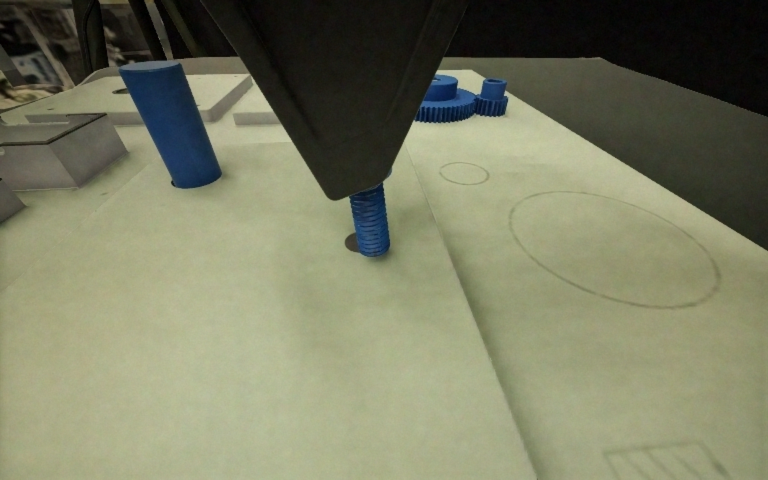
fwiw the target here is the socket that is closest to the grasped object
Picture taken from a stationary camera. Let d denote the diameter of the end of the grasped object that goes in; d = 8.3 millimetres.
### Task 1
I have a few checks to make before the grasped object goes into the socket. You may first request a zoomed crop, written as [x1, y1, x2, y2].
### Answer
[290, 200, 420, 330]
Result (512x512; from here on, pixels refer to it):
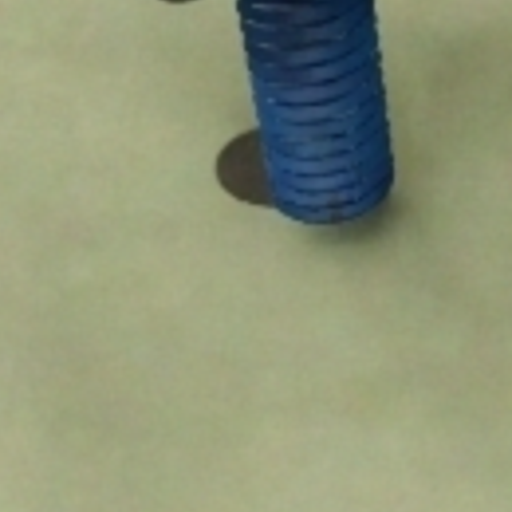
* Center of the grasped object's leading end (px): (333, 187)
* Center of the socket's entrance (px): (281, 162)
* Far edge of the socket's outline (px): (280, 122)
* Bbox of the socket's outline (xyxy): [216, 123, 345, 205]
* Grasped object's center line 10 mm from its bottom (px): (312, 57)
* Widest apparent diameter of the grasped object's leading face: 126 px
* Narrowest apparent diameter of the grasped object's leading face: 74 px
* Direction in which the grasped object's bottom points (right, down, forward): [0.11, 0.81, 0.57]
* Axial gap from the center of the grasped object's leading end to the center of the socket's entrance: 1.5 mm
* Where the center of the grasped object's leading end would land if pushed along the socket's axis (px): (333, 204)
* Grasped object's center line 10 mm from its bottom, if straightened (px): (329, 62)

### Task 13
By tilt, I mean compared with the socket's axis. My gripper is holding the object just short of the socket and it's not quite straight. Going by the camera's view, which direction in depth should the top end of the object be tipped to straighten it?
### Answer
Toward the camera

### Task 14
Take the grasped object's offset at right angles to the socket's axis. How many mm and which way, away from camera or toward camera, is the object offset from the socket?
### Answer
4.6 mm toward the camera.

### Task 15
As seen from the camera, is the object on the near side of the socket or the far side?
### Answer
near

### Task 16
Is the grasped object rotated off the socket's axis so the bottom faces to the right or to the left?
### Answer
Right
